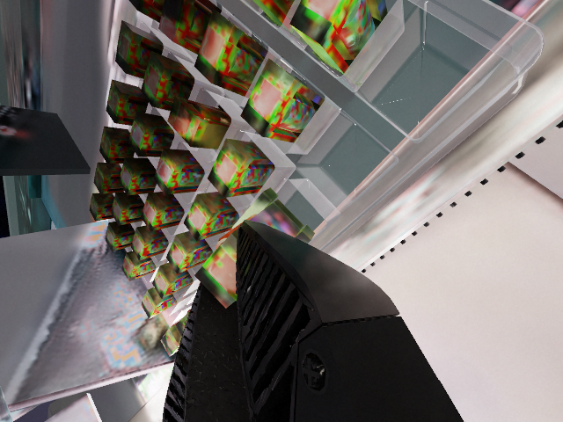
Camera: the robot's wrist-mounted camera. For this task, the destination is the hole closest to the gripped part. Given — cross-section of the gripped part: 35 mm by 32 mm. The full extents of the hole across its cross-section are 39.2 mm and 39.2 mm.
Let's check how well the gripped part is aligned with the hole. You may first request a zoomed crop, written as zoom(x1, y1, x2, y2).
zoom(160, 140, 350, 330)
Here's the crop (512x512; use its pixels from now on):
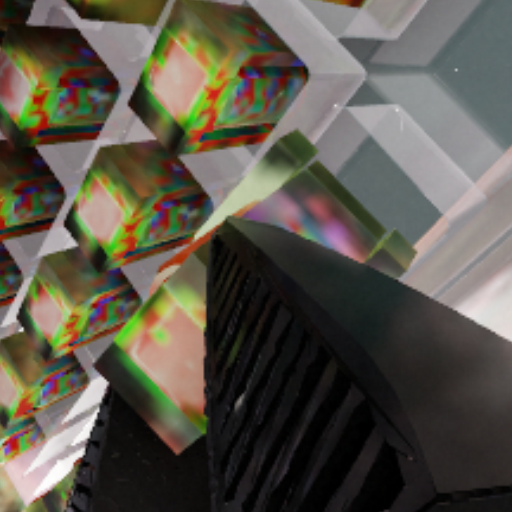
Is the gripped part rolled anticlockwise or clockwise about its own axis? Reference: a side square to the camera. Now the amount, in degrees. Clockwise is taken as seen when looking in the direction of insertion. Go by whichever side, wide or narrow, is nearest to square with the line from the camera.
1° clockwise
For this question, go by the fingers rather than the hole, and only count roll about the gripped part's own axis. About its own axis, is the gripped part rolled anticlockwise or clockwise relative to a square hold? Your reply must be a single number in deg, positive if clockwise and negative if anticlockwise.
5
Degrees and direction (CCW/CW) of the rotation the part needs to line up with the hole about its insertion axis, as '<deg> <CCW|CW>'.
4 CCW
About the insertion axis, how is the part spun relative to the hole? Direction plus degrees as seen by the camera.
CW 4°
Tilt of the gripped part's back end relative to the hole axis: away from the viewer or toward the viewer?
toward
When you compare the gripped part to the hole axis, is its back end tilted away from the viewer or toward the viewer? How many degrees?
6° toward
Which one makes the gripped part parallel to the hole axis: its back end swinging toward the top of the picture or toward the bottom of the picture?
up
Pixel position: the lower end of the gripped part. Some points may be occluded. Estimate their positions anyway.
(318, 226)
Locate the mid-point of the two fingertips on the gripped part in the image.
(195, 289)
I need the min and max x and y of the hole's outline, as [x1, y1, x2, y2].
[249, 97, 456, 330]
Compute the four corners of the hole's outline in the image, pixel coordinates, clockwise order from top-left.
(335, 97), (456, 228), (346, 330), (249, 210)
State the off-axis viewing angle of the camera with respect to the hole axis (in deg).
34
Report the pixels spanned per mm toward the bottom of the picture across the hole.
4.2
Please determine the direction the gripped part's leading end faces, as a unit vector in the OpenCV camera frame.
[0.36, -0.33, 0.87]
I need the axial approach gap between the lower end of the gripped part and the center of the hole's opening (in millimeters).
11
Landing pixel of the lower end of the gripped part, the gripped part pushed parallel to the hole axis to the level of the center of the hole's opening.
(342, 217)
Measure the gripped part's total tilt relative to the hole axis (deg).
14
